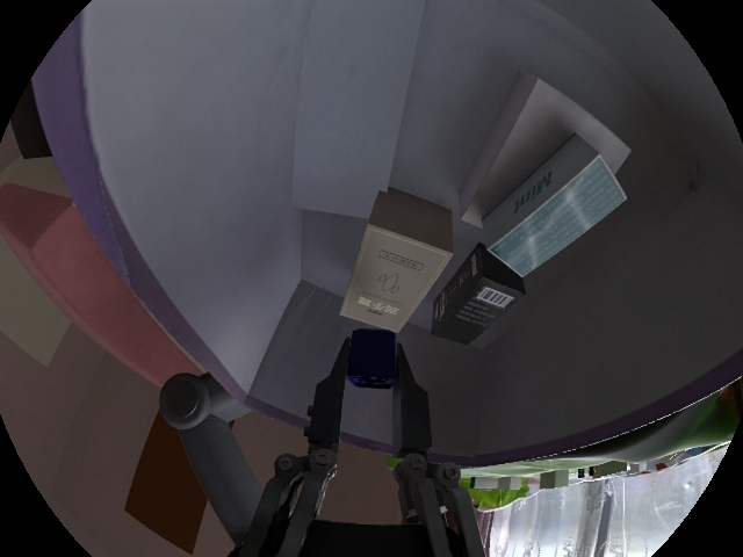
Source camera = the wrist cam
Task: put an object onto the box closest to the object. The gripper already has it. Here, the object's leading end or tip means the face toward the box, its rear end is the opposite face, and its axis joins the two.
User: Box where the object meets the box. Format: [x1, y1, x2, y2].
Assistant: [300, 180, 540, 420]
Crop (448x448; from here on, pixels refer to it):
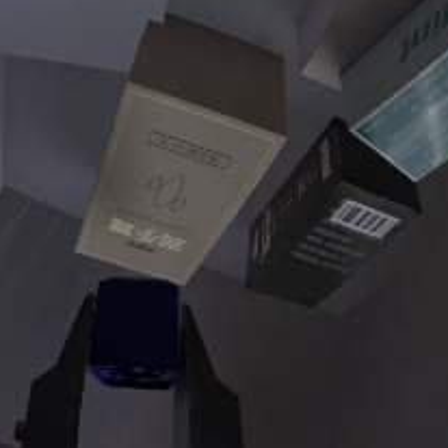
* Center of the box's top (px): (161, 206)
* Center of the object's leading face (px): (140, 300)
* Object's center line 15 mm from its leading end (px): (137, 348)
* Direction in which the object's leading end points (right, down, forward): [0.07, -0.87, 0.49]
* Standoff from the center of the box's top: 0.0376 m
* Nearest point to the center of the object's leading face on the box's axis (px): (141, 300)
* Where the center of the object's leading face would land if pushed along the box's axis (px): (161, 206)
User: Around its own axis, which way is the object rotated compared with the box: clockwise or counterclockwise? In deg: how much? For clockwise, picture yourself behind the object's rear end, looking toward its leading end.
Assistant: 15 deg counterclockwise
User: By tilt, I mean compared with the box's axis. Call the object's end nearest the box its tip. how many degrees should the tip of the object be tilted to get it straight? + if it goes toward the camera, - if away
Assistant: -11°
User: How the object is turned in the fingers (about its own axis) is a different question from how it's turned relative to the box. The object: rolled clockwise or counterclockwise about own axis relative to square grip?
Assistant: Counterclockwise
